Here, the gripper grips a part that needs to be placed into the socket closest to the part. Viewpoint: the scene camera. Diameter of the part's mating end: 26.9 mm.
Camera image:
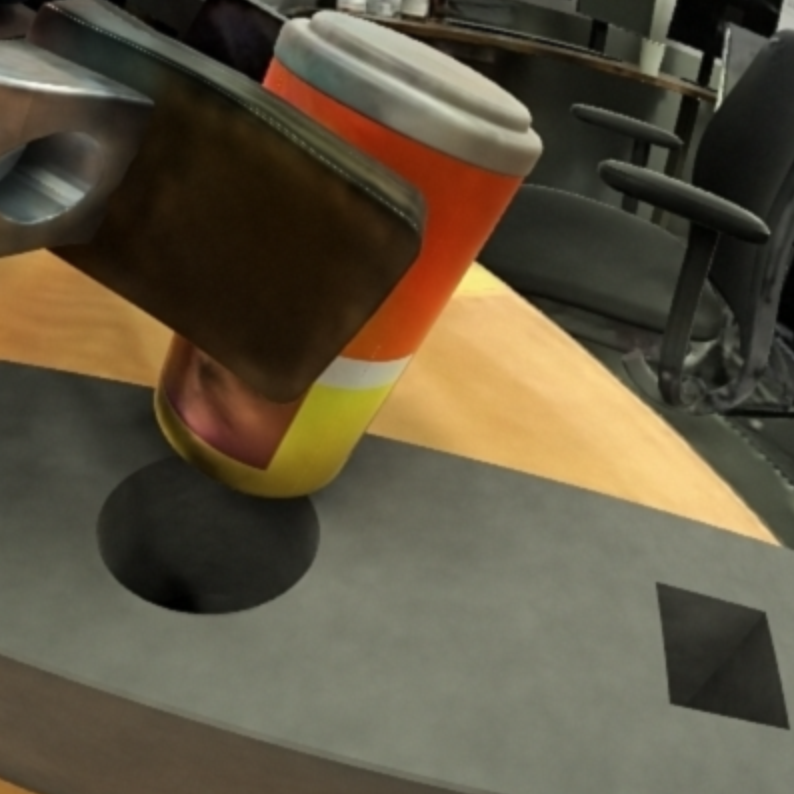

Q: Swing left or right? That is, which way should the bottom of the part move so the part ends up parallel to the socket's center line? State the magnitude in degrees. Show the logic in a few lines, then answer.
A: Bottom at (250, 421)
50 mm back along its center line: (423, 64)
If it were straight, that would be at (270, 22)
The difference has a component of 148.8 px right
At about 10.42 px/mm, that's 148.8 / 10.42 = 14.3 mm
Its top leans asin(14.3 / 50) = 17° that way, so its bottom points left
Final answer: Right, 17°

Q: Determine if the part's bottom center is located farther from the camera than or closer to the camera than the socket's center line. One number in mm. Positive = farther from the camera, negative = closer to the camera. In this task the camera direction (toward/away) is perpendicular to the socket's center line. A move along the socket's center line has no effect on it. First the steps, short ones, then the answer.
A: Bottom at (250, 421), socket at (208, 524)
Gap along the axis ≈ 5.5 mm
Pushed straight in, it lands at (248, 453)
Its miss has a component of 72.2 px farther from the camera
Scale that way ≈ 5.18 px/mm
Offset = 72.2 / 5.18 = 13.9 mm
Final answer: 13.9

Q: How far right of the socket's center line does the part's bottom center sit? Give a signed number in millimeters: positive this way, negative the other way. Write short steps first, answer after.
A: Bottom at (250, 421), socket at (208, 524)
Gap along the axis ≈ 5.5 mm
Pushed straight in, it lands at (248, 453)
Its miss has a component of 37.3 px right
Scale that way ≈ 7.73 px/mm
Offset = 37.3 / 7.73 = 4.8 mm
Final answer: 4.8

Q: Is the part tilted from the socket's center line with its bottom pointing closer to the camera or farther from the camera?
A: Farther

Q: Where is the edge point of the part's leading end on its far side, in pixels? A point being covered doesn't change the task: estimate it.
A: (254, 359)

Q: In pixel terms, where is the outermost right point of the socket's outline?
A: (321, 529)

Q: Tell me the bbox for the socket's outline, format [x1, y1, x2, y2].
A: [96, 452, 319, 614]

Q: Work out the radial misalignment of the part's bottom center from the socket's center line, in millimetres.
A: 14.8 mm
